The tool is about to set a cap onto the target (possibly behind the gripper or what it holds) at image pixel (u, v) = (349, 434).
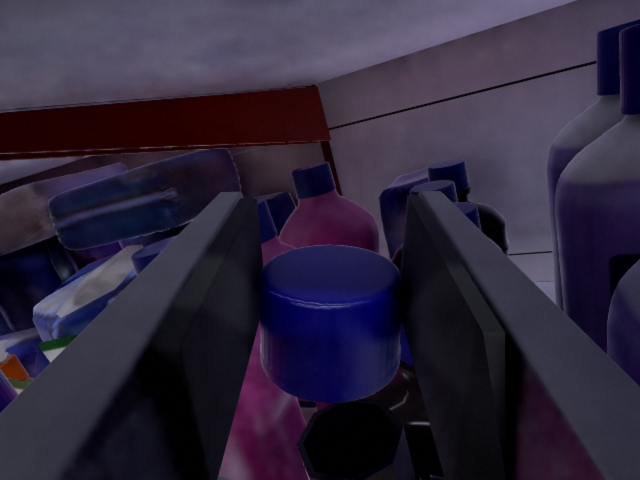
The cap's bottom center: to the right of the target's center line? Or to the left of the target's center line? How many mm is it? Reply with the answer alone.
Right, 1.1 mm
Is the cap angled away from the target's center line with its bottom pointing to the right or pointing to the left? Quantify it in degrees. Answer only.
Left, 13 deg
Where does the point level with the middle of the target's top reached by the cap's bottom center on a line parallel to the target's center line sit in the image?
(350,420)
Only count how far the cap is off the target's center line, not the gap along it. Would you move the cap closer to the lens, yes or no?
Yes
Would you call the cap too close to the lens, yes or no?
No
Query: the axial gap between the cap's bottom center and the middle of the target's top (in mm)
18.3 mm
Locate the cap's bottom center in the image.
(329,351)
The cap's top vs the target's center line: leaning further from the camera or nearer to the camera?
Nearer
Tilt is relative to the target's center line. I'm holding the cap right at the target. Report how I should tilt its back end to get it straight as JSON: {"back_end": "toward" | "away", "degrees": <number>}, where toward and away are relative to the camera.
{"back_end": "away", "degrees": 5}
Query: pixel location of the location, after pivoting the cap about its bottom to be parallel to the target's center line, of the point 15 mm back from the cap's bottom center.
(311,288)
